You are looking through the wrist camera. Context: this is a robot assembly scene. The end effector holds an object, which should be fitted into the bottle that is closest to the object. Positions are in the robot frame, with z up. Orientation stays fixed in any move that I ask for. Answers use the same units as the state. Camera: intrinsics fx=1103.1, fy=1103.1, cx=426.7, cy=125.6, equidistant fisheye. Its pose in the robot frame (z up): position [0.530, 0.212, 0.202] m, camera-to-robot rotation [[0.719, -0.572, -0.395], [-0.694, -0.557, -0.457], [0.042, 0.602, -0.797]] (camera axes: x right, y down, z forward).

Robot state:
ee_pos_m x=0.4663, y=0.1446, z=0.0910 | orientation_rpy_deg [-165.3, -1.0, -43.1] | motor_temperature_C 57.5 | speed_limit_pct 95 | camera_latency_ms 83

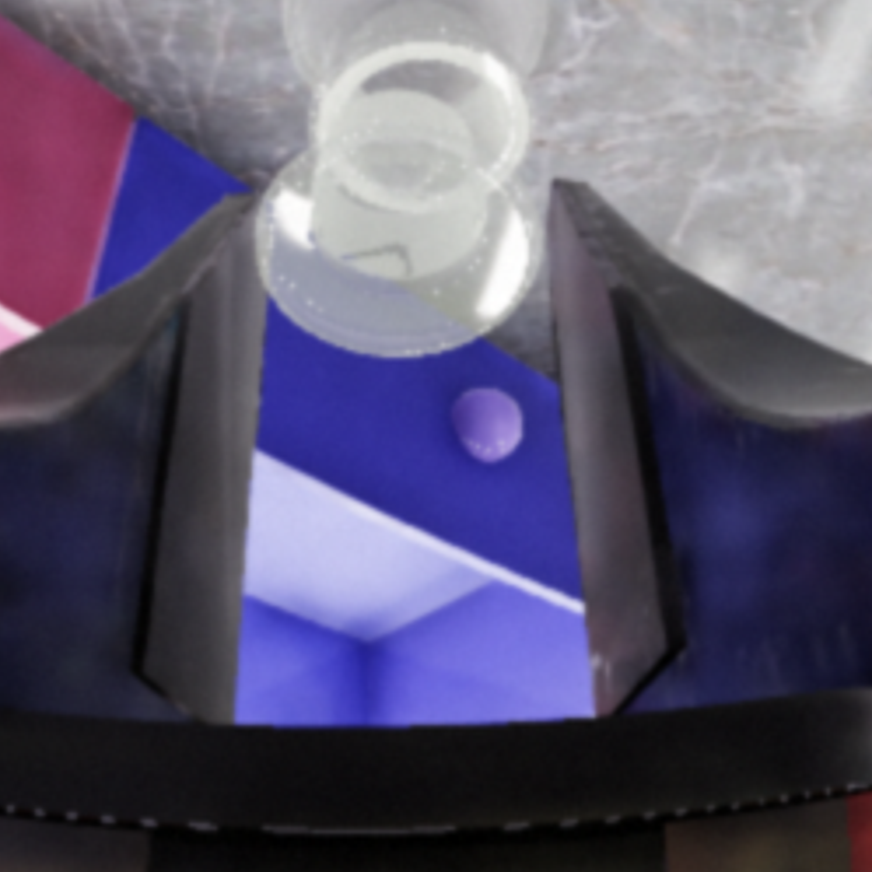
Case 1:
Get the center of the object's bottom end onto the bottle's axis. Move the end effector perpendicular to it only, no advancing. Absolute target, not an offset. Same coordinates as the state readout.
x=0.4709, y=0.1437, z=0.0910
